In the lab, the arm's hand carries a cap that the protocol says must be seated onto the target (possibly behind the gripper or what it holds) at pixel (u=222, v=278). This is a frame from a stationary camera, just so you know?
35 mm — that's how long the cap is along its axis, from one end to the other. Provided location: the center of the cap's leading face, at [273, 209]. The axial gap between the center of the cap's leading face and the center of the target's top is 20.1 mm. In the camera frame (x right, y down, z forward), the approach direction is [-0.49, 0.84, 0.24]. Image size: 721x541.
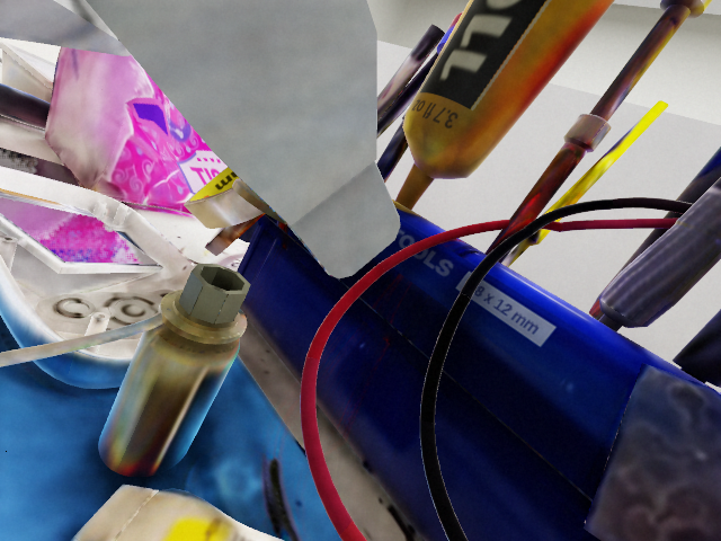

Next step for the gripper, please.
Swing the cap's rear end 4.5 deg to the left and 2.5 deg toward the viewer, pivoting on its lower end. Move the cap 4 mm to the left and 1 mm toward the viewer. Then push it straight on.
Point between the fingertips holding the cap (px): [328, 220]
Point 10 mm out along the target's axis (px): [239, 242]
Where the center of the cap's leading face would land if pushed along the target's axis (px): [238, 282]
